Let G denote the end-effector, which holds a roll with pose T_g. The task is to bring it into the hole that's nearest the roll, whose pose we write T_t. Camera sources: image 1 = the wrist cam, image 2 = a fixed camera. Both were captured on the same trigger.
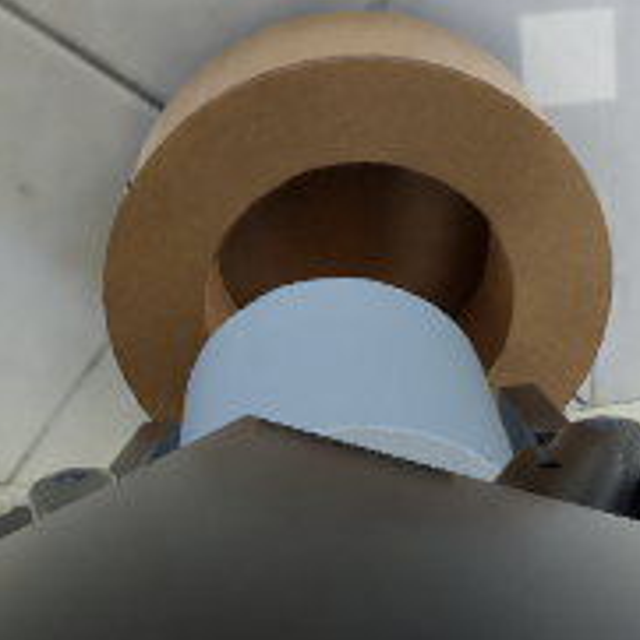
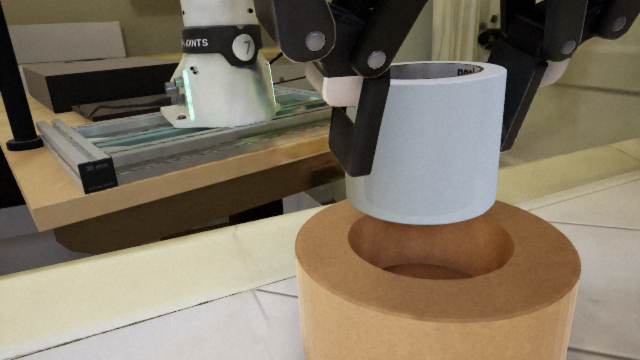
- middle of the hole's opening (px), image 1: x=361, y=308
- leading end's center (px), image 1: x=336, y=413
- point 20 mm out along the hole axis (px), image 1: x=368, y=363
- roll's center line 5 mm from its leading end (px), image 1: x=338, y=428
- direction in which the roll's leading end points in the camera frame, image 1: [-0.11, -0.47, 0.87]
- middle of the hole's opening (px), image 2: x=427, y=235
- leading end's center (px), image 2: x=418, y=193
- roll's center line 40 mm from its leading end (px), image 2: x=420, y=91
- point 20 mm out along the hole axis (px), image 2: x=429, y=184
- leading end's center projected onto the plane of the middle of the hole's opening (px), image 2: x=417, y=215
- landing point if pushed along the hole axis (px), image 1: x=334, y=385
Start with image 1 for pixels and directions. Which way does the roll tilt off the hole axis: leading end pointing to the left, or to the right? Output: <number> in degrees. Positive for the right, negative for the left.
-1
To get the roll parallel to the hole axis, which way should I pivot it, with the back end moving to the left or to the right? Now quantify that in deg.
left, 1°
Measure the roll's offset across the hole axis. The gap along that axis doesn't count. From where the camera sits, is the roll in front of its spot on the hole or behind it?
behind
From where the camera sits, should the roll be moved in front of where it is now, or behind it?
in front
